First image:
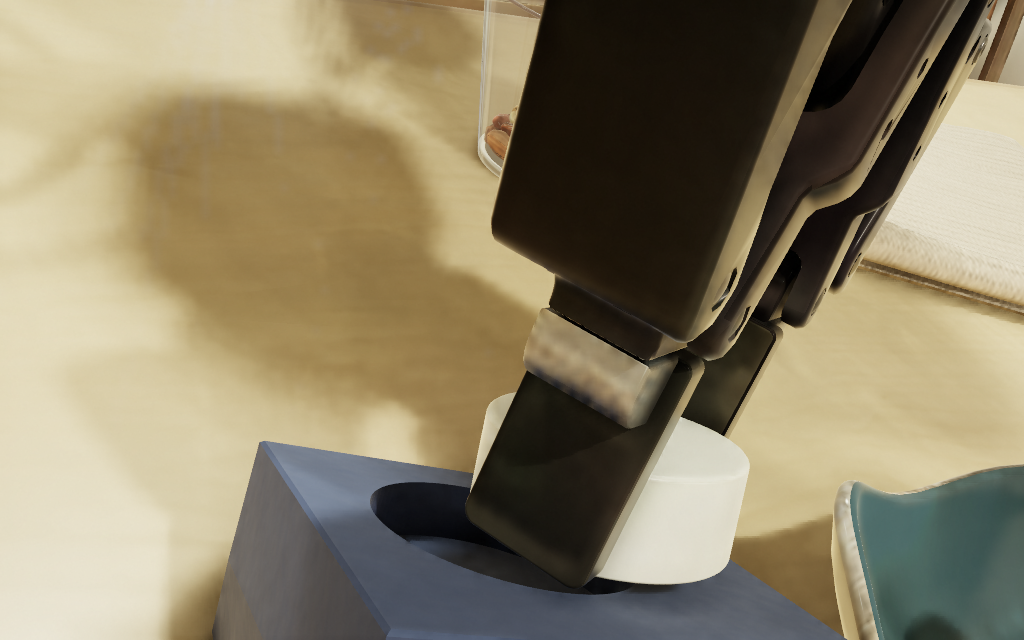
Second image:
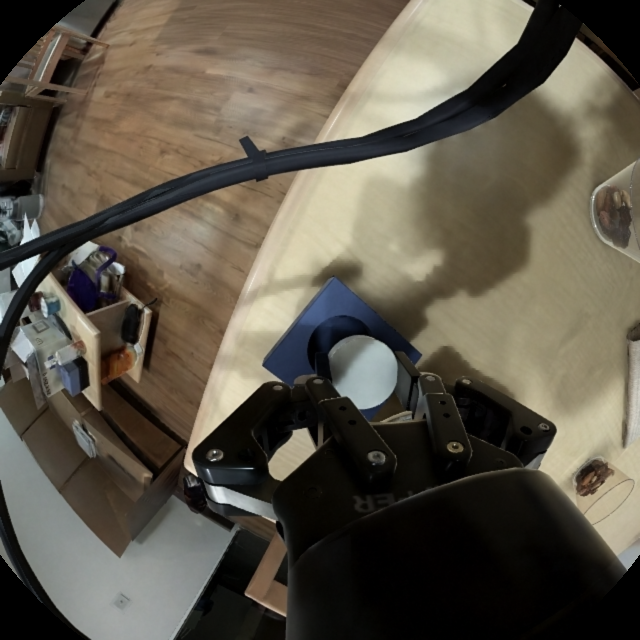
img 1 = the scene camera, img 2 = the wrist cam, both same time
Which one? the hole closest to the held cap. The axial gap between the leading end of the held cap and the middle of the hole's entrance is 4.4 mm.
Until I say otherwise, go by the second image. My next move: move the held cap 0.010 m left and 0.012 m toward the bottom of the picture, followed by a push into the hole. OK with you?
Not yet. That move goes the wrong way. Swing the held cap's back end 6° right and 3° toward the bottom of the picture, pivoting on its leading end. Move the held cap 0.010 m left and 0.012 m toward the top of the picture. Then push it straight in.
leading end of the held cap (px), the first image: [597, 525]
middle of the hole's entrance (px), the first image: [504, 533]
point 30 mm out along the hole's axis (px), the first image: [555, 358]
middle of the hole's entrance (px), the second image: [342, 350]
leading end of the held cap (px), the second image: [358, 369]
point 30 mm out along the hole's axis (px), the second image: [354, 360]
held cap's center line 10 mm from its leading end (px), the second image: [361, 372]
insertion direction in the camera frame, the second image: [-0.15, -0.07, 0.99]
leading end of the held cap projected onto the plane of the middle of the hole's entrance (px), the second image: [356, 367]
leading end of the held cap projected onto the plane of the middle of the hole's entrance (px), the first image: [590, 549]

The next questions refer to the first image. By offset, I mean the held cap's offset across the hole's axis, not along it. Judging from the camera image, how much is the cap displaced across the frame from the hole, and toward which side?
14 mm toward the right

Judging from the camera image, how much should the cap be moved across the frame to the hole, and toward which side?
14 mm toward the left
